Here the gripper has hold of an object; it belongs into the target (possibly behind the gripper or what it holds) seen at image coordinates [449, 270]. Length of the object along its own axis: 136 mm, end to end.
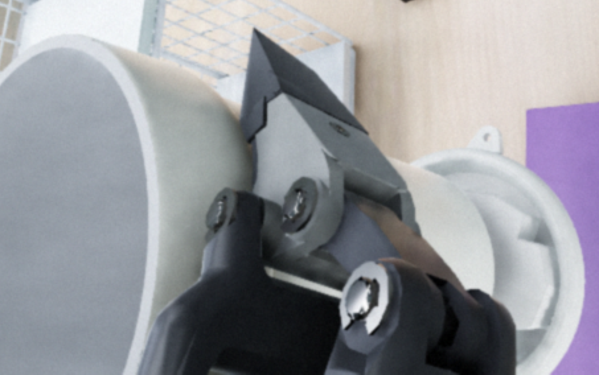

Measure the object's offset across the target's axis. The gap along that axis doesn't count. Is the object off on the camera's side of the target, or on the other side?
the other side
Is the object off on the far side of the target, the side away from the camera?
Yes
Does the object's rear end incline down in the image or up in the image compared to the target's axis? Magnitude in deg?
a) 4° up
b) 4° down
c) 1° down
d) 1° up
b
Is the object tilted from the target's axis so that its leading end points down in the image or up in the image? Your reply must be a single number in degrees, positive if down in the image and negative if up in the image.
-4
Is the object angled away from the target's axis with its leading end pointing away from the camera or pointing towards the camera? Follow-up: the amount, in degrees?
0°
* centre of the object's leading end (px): (407, 266)
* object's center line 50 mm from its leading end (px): (312, 264)
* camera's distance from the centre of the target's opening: 24.1 cm
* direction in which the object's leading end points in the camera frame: [0.62, 0.19, 0.76]
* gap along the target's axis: 12.5 mm
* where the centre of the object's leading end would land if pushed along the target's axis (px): (425, 269)
